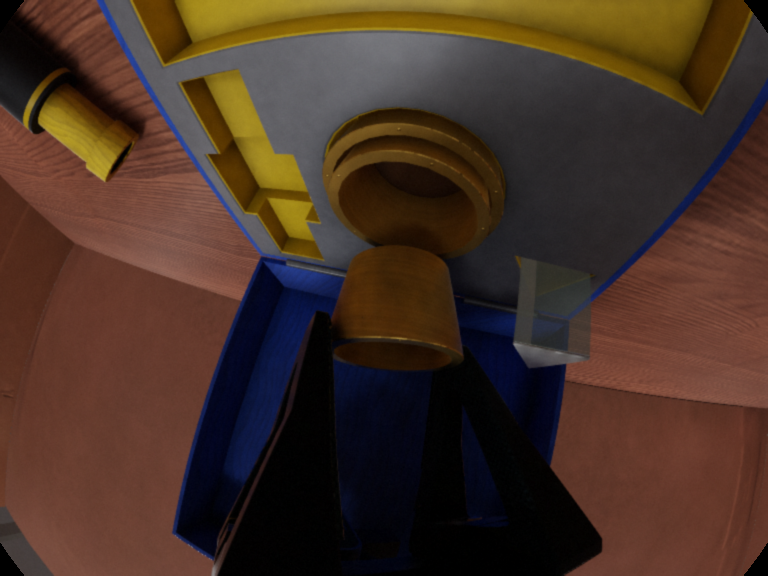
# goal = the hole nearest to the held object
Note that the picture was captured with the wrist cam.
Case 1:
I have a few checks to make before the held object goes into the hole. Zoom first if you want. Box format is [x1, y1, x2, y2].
[260, 150, 540, 430]
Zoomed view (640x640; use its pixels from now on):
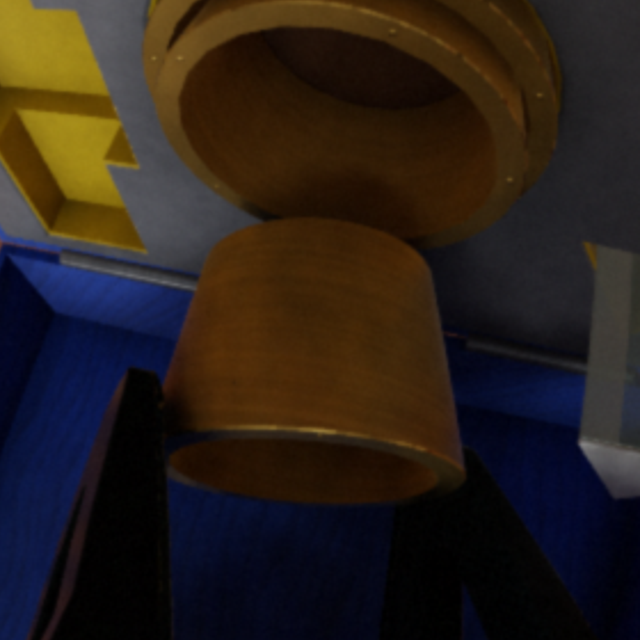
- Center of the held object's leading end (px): (317, 279)
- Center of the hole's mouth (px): (334, 149)
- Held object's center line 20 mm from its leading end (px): (308, 405)
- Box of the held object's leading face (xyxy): [204, 214, 432, 327]
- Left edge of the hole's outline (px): (178, 108)
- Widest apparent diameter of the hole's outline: 326 px
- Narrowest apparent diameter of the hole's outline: 197 px
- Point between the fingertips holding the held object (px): (298, 434)
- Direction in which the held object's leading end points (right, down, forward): [0.09, -0.90, 0.43]
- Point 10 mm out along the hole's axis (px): (316, 210)
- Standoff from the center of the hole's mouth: 0.009 m
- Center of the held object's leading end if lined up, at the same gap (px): (317, 205)
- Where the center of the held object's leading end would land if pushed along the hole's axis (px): (332, 228)
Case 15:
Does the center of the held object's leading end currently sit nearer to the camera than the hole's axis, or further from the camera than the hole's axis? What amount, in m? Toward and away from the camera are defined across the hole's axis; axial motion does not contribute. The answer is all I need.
Further, 0.020 m
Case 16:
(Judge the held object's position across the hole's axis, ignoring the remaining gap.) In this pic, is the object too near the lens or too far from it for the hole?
Too far
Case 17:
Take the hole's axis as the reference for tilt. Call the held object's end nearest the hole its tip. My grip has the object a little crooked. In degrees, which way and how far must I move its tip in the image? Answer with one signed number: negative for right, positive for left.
-10°
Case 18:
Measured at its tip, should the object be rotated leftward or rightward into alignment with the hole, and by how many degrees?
Rightward, 10°
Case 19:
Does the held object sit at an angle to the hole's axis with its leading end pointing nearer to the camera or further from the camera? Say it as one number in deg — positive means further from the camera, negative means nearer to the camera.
3
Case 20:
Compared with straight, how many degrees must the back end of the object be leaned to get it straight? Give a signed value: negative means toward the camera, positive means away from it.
+3°
